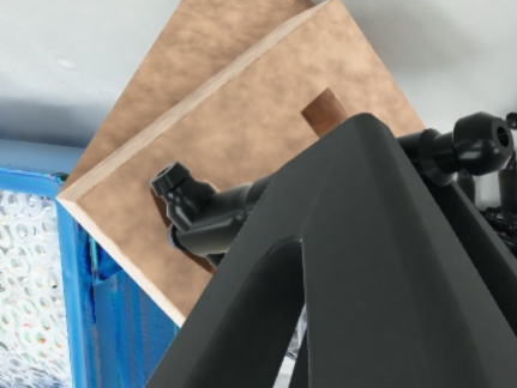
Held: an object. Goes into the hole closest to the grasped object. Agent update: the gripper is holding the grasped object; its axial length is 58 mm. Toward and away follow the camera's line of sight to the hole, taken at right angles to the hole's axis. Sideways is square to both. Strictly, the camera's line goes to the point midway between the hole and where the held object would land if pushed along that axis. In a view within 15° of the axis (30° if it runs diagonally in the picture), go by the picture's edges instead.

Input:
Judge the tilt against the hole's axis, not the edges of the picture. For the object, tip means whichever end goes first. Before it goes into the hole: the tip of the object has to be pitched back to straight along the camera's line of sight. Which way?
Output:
Away from the lens
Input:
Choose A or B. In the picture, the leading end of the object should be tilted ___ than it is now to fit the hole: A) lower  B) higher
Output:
B
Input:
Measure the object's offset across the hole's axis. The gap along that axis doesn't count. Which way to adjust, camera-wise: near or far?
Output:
Far.
